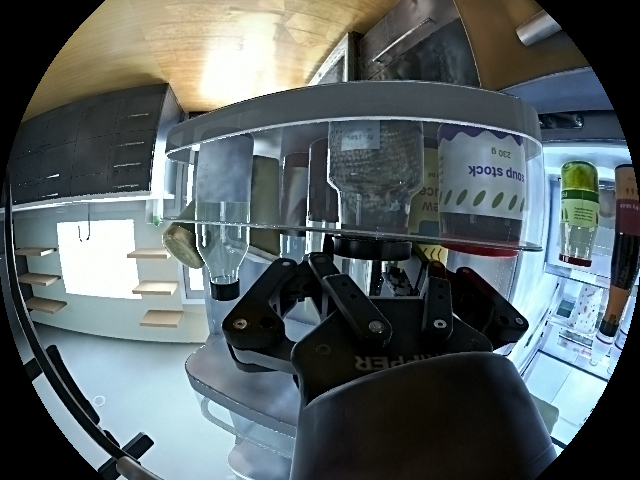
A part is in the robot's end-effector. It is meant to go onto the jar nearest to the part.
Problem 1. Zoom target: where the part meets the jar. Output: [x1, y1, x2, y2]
[300, 180, 430, 310]
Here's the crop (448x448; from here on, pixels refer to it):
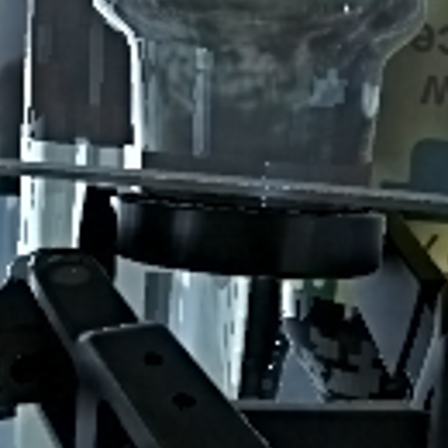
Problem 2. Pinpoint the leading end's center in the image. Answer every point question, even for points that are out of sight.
(247, 203)
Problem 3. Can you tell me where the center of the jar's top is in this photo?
(248, 192)
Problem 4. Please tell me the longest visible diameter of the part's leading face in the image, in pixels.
277 px
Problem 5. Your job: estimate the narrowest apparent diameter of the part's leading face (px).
13 px
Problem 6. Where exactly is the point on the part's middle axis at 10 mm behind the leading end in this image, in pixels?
(243, 250)
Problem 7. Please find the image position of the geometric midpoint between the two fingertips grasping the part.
(235, 228)
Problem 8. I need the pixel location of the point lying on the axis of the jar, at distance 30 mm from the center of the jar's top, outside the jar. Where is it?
(235, 329)
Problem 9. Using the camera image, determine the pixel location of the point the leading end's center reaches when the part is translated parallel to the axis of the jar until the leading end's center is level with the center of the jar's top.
(248, 192)
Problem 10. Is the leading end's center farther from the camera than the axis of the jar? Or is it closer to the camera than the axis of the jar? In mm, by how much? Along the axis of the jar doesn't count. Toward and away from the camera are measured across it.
Can't tell exactly from this view: probably between 9 mm closer and 20 mm farther. A closer look or another angle would help.
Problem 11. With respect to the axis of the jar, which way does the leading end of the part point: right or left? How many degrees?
left, 1 deg
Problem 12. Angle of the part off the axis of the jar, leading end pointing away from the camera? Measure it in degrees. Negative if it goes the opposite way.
5
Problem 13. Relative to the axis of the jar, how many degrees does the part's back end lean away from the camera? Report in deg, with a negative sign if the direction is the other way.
-5
